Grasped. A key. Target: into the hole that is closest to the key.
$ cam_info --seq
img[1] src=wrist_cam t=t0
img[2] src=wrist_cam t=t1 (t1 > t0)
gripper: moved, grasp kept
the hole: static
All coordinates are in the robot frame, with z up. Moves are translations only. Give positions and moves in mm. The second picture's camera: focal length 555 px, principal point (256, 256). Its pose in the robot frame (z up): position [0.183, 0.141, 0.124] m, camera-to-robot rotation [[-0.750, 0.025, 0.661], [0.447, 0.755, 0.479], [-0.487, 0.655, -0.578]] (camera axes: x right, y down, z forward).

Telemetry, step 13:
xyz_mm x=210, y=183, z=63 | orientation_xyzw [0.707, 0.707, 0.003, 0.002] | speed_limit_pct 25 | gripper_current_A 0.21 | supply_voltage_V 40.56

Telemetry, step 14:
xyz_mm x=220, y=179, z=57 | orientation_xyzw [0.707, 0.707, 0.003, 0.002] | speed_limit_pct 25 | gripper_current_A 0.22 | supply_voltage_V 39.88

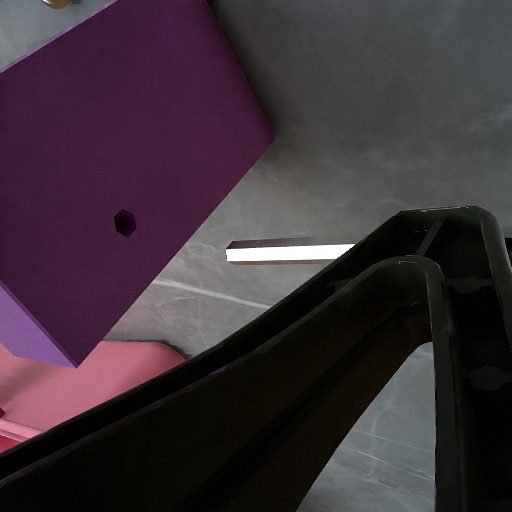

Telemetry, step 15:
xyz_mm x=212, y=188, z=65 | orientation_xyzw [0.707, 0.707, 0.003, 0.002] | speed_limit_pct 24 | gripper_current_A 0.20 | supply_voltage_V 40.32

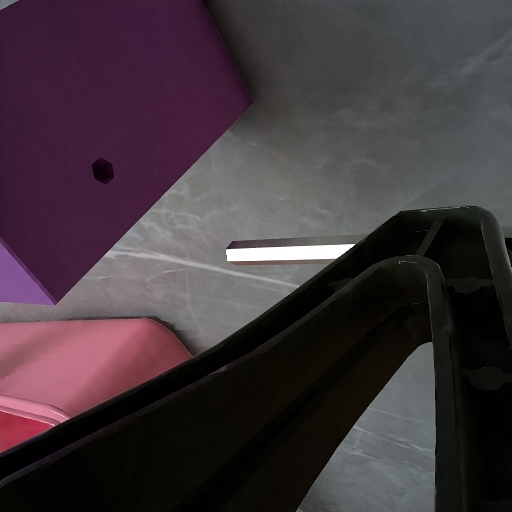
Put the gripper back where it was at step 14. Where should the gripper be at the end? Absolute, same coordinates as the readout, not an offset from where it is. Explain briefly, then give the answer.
Now at x=212, y=188, z=65
Move by x=8, y=-9, z=-8
x: 212 + 8 = 220
y: 188 - 9 = 179
z: 65 - 8 = 57
=> x=220, y=179, z=57
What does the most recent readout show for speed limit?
24%
